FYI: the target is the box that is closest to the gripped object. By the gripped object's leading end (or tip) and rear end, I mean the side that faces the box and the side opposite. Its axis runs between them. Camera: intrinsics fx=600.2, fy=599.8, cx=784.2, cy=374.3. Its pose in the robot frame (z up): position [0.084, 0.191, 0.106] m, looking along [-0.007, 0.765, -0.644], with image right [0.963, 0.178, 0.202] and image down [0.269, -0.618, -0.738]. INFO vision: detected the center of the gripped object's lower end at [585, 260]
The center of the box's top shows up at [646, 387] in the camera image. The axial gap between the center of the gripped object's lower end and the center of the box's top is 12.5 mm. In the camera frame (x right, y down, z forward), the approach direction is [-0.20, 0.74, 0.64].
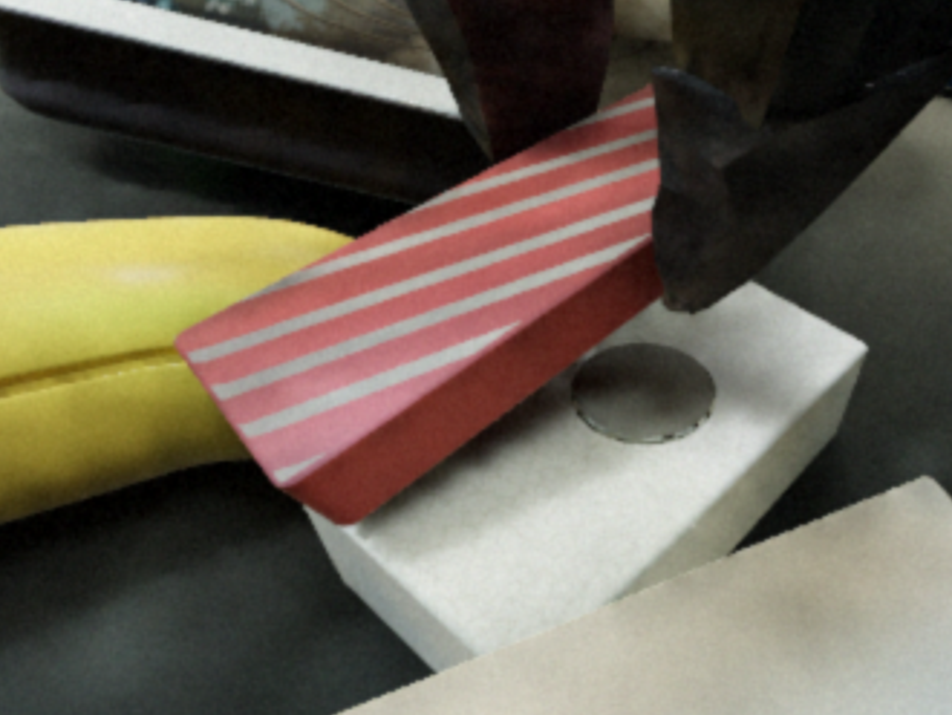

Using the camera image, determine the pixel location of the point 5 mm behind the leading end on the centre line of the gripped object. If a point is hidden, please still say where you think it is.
[574, 230]
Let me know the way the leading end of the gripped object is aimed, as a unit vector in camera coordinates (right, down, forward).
[0.00, 0.59, 0.81]
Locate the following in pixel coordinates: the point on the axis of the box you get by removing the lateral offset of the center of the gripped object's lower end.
[651, 312]
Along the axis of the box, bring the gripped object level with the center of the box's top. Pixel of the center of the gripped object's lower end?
[586, 336]
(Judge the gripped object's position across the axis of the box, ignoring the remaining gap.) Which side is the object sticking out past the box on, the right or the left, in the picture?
left
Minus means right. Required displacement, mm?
-8 mm
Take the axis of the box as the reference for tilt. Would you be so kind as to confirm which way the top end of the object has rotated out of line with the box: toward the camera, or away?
Toward
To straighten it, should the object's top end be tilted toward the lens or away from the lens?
Away from the lens, 10.9 degrees.
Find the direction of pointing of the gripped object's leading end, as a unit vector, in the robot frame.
[0.15, 0.26, -0.95]
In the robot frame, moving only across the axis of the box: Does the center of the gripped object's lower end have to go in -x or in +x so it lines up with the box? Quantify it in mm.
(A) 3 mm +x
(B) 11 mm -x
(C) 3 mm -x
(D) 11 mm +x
D
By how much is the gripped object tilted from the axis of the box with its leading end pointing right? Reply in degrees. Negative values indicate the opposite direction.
+13.5
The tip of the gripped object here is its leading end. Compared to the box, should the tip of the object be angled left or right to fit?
Left.
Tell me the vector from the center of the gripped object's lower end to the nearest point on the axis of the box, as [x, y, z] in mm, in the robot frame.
[11.3, -6.6, 0.0]
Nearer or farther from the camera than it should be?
farther
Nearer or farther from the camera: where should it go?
nearer
